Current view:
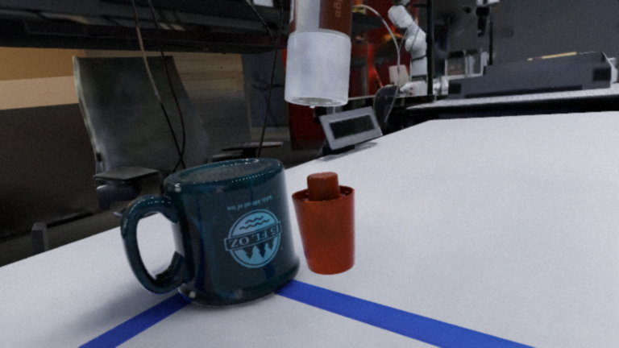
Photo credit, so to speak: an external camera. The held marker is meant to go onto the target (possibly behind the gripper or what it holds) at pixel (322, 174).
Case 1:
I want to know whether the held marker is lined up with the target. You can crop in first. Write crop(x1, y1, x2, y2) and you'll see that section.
crop(170, 0, 450, 280)
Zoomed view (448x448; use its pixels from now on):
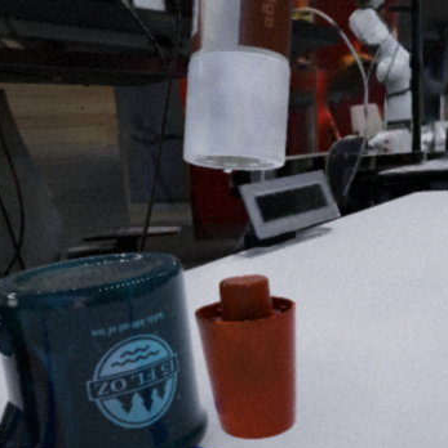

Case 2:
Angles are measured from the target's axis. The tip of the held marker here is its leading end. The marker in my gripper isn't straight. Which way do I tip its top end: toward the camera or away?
Toward the camera.

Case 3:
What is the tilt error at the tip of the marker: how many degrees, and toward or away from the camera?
9.8° toward the camera

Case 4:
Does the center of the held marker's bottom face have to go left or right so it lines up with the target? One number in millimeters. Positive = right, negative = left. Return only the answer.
-0.4

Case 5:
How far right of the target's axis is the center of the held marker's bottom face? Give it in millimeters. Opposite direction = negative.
0.4

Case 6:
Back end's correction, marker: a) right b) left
b

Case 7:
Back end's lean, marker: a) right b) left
a

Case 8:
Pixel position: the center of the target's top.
(243, 279)

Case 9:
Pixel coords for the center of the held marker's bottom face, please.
(233, 162)

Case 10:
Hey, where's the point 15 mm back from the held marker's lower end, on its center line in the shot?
(238, 76)

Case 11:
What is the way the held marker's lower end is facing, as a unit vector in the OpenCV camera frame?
[-0.06, 1.00, 0.04]

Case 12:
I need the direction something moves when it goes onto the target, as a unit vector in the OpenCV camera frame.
[0.11, 0.97, 0.21]

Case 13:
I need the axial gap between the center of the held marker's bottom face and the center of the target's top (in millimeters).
21.0

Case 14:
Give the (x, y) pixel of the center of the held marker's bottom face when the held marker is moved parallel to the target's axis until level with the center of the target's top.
(245, 279)
